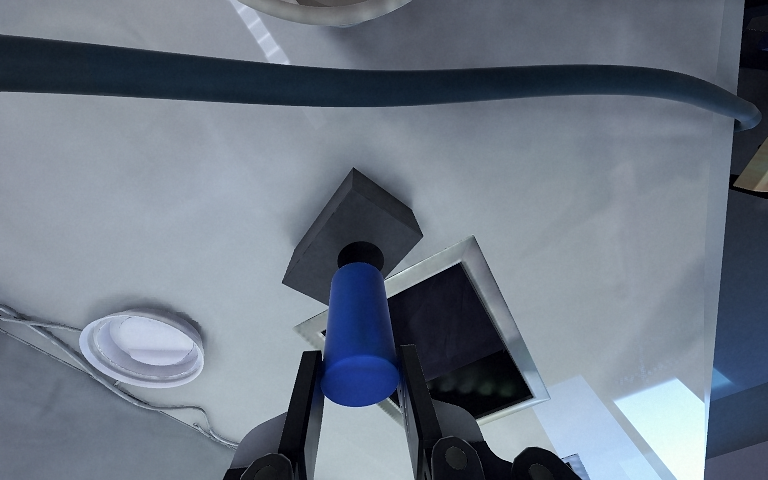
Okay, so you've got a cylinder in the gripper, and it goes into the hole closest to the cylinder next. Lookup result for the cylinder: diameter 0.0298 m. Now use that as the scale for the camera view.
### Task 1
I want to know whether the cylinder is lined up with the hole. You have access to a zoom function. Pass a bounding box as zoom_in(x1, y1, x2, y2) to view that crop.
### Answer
zoom_in(250, 160, 490, 400)
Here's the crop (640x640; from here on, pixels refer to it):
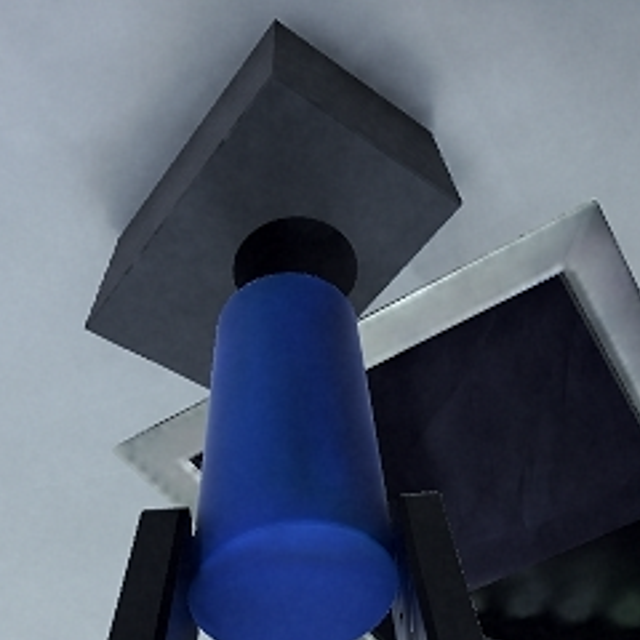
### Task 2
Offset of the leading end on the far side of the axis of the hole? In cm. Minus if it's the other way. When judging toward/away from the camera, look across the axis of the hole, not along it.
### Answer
-0.23
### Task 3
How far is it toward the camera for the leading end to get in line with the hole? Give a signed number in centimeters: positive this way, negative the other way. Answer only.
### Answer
-0.23
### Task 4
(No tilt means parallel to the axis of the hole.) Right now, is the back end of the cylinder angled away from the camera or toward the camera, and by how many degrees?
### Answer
Toward the camera, 2 degrees
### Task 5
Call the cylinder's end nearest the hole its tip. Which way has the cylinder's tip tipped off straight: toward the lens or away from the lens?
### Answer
Away from the lens, by 2°.
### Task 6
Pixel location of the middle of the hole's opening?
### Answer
(295, 271)
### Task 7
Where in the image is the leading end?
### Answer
(287, 331)
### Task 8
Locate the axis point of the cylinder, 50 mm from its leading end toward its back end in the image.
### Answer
(294, 528)
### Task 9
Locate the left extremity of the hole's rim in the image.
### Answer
(232, 272)
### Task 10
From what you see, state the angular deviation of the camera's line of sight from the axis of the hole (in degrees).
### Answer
34 degrees
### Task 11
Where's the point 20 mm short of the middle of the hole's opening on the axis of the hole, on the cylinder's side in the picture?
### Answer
(296, 321)
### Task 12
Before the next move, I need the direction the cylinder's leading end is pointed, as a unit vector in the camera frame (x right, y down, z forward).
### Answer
[-0.10, -0.46, 0.88]
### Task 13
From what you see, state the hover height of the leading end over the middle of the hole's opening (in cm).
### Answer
2.63 cm
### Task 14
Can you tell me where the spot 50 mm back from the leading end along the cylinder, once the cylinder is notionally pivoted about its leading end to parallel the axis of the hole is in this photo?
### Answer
(288, 536)
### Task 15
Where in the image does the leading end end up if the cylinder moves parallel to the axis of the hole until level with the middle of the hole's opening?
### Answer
(287, 263)
